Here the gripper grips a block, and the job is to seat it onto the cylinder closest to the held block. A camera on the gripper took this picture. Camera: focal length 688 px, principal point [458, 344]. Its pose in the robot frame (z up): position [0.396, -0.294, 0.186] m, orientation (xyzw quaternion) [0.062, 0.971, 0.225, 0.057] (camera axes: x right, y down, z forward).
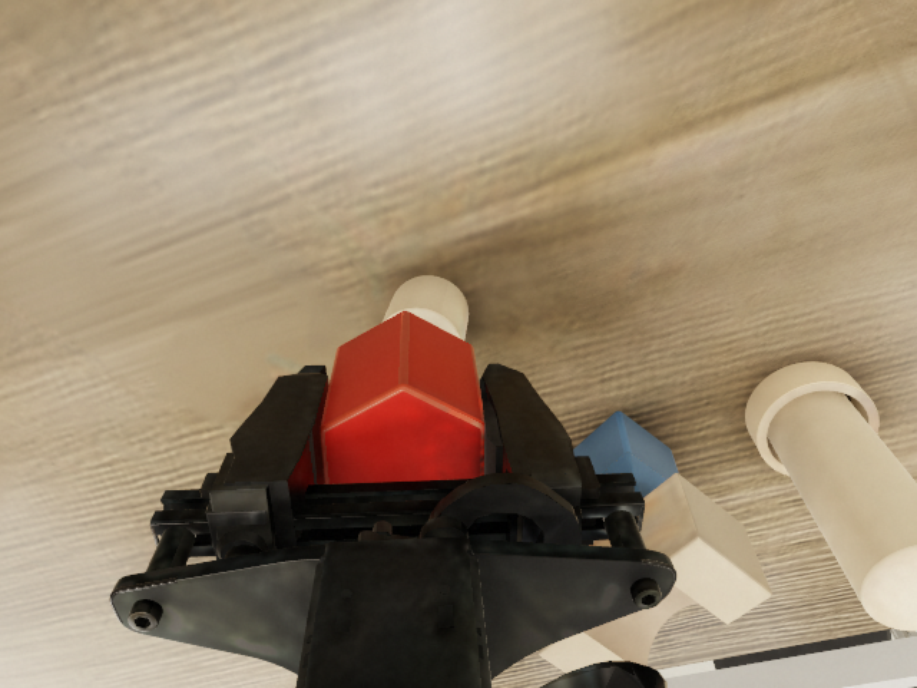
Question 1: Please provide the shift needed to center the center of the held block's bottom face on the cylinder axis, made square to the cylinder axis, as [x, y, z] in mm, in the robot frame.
[0.9, 3.8, 0.0]

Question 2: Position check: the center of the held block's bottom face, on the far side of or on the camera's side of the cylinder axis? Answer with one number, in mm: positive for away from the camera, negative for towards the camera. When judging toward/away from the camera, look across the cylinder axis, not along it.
-3.8

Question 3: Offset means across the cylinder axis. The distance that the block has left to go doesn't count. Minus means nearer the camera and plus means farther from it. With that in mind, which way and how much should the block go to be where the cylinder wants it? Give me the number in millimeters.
+3.8 mm

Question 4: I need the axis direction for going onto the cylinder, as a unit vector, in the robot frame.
[0.00, 0.00, -1.00]

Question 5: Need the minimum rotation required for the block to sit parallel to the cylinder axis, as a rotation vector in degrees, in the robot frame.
[3, 8, 0]

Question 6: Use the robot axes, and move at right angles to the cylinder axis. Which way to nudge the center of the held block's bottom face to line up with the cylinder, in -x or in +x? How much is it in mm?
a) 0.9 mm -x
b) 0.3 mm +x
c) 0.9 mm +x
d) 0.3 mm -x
c

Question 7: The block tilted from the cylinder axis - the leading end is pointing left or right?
Left

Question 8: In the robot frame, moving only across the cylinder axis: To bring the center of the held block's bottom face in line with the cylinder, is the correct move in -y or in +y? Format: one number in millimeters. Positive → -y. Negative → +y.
-3.8
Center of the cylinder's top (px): [418, 348]
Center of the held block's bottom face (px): [406, 379]
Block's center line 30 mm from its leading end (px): [405, 441]
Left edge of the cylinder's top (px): [375, 335]
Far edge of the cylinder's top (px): [407, 385]
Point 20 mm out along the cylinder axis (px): [409, 378]
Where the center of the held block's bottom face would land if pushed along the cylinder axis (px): [419, 337]
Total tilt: 8 degrees
